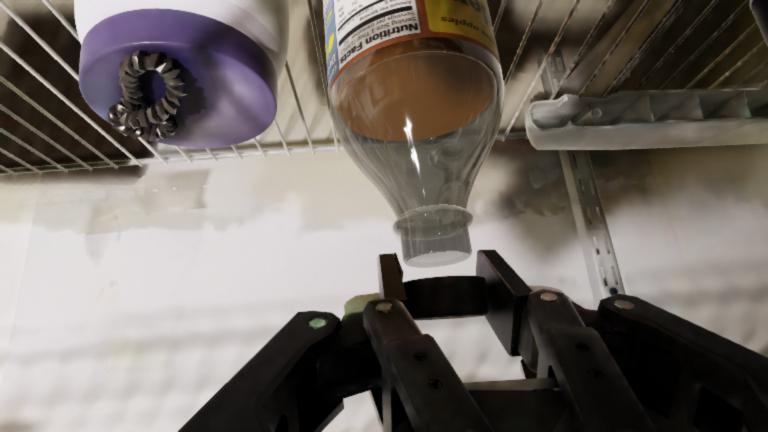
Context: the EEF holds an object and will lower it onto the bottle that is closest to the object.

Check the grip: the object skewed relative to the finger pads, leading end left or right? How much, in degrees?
0°

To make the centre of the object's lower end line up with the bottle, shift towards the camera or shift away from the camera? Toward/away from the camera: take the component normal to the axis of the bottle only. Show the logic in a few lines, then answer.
Leading end at x=442, y=281, bottle at x=437, y=260
Gap along the axis ≈ 7.0 mm
Pushed straight on, it lands at x=440, y=262
Its miss has a component of 2.2 px away from the camera
Scale that way ≈ 0.63 px/mm
Offset = 2.2 / 0.63 = 3.5 mm
Final answer: Towards

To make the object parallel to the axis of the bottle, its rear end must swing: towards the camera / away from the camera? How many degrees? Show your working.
If it were straight, the object would be seen about 79° from end-on
It's seen about 84° from end-on
Its rear end leans 84 - 79 = 5° away from the camera, so its leading end points towards the camera
Final answer: Towards, 5°

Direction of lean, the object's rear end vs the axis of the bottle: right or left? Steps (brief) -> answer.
Leading end at x=442, y=281
10 mm back along its center line: x=445, y=309
If it were straight, that would be at x=445, y=309
The difference has a component of 1.0 px left
At about 2.87 px/mm, that's 1.0 / 2.87 = 0.3 mm
Its rear end leans asin(0.3 / 10) = 2° that way, so its leading end points right
Final answer: Left

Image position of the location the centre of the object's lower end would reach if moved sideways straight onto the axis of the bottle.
x=439, y=279

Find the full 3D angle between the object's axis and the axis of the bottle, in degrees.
5°
